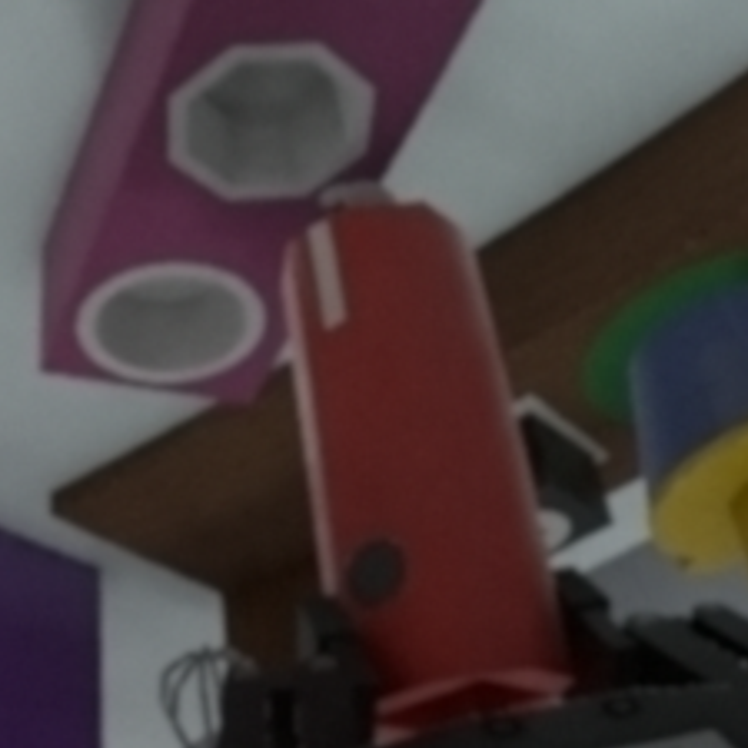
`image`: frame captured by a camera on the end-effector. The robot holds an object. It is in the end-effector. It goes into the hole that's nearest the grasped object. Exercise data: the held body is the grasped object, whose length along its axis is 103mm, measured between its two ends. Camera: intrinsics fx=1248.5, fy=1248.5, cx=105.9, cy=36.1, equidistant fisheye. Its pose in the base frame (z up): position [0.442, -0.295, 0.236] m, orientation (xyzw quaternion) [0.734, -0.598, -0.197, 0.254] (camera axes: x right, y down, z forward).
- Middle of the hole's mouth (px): (270, 125)
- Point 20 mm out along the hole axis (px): (282, 193)
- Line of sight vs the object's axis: 52 deg
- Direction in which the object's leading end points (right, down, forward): [-0.03, -0.68, 0.73]
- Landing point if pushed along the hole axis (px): (343, 126)
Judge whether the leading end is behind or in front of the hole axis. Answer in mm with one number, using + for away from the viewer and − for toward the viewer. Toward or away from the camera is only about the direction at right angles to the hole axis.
5
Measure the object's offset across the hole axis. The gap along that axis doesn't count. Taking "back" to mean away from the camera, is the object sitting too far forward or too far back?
too far back
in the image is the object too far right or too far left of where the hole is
too far right
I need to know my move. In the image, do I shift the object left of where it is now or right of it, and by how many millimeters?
Left of it, 15 mm
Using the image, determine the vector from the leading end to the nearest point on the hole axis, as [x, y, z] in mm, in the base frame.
[-2.6, 15.3, 0.0]
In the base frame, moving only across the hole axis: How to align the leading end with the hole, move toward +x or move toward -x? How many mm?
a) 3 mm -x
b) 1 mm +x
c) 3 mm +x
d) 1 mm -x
a
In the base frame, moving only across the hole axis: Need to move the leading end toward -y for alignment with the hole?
No
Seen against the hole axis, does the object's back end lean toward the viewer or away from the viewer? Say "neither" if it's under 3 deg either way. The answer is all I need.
Away
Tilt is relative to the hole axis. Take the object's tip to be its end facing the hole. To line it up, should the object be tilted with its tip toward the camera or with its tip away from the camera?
Tilt it 6° with its tip away from the camera.
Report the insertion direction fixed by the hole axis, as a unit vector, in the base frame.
[0.00, 0.00, -1.00]
